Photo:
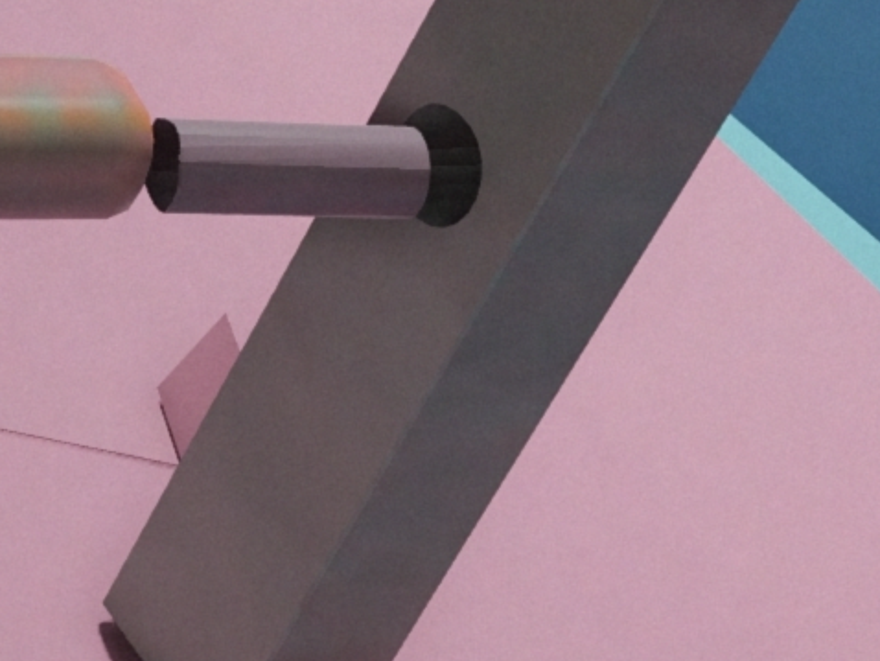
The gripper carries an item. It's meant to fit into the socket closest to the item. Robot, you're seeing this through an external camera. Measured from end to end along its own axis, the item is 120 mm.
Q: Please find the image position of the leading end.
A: (409, 172)

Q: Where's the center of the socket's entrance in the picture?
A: (437, 165)

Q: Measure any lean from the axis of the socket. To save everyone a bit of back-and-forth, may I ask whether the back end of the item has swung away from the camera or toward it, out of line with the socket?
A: Away

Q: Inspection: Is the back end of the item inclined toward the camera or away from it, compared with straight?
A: The back end is inclined 14.0° away from the camera.

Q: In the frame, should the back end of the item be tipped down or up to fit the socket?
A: down

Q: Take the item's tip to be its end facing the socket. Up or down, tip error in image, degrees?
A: Down 2.5°

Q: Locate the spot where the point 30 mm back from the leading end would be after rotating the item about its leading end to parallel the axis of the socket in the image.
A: (169, 183)

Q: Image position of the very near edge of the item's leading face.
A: (432, 171)

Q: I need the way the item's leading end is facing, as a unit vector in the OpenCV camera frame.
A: [0.86, -0.02, 0.50]
